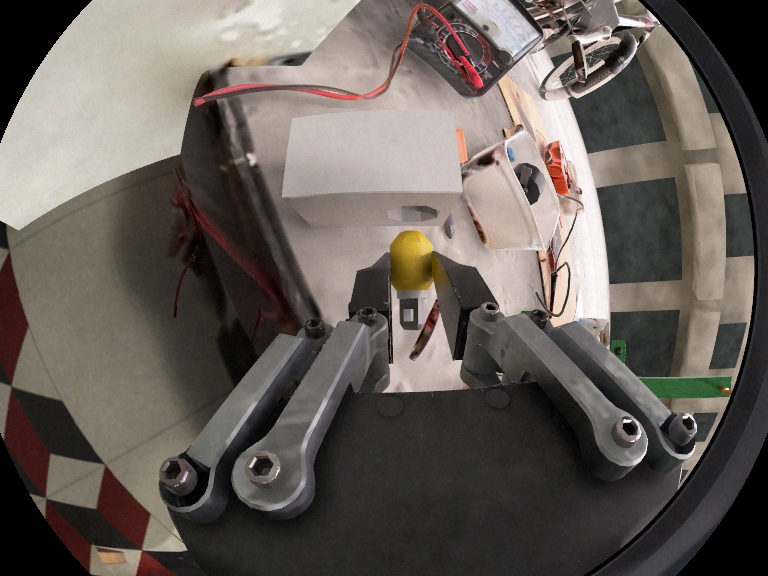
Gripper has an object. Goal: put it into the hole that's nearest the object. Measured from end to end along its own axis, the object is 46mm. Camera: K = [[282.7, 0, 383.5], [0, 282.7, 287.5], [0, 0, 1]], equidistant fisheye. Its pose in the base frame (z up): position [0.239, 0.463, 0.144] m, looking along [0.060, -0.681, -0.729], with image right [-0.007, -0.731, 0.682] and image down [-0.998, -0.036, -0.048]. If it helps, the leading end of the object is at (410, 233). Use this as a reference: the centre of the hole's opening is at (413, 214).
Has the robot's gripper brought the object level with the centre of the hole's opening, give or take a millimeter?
No
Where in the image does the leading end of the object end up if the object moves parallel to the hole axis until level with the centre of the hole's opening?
(409, 213)
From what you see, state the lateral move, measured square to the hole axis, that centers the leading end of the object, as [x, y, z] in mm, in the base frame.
[0.0, -2.2, 0.2]
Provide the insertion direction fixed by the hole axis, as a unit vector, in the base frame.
[1.00, 0.00, 0.00]
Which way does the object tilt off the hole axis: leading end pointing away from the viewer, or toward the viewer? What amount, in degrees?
Away, 1°
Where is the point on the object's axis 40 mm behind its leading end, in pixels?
(411, 316)
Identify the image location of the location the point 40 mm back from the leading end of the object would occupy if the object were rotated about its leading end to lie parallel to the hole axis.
(411, 316)
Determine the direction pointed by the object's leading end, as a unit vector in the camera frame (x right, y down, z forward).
[-0.01, -1.00, 0.07]
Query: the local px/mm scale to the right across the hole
2.0
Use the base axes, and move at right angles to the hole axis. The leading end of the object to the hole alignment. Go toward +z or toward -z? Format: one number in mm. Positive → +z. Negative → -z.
0.2
